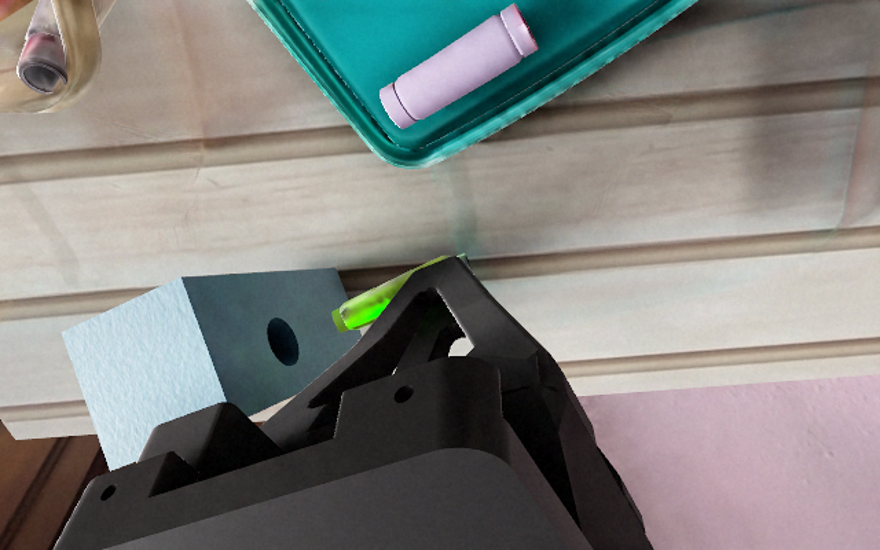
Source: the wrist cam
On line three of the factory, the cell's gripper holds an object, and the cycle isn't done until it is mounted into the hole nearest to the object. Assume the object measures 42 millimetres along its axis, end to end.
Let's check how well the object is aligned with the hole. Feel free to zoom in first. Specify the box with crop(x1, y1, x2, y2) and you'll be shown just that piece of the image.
crop(270, 220, 460, 410)
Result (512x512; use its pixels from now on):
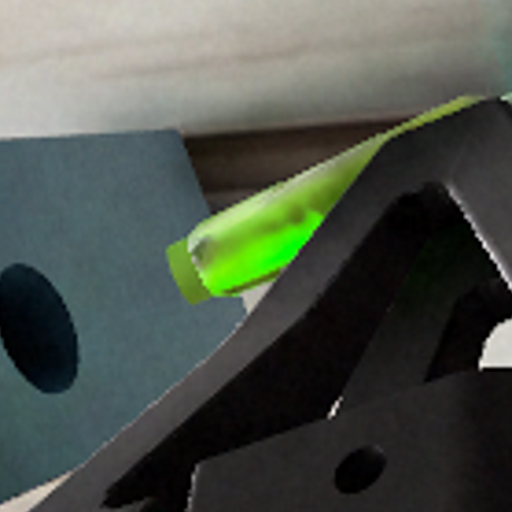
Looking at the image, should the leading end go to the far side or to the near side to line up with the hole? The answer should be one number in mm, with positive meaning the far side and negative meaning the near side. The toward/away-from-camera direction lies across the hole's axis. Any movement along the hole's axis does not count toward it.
-6.3
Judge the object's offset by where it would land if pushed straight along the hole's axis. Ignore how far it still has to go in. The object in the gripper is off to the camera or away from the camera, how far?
Away from the camera, 6.3 mm.
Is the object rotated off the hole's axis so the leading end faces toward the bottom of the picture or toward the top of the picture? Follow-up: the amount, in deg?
1 deg down
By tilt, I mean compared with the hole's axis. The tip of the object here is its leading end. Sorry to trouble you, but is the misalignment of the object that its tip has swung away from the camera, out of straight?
No
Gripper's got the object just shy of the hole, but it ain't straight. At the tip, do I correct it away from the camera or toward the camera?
Away
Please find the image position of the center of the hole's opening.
(37, 328)
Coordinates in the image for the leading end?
(180, 275)
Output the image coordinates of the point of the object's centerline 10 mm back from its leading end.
(263, 240)
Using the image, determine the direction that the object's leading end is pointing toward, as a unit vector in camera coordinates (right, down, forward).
[-0.92, 0.39, 0.09]
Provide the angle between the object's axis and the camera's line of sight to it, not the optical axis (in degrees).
75
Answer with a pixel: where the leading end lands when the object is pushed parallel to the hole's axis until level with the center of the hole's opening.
(66, 322)
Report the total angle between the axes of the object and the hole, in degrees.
10
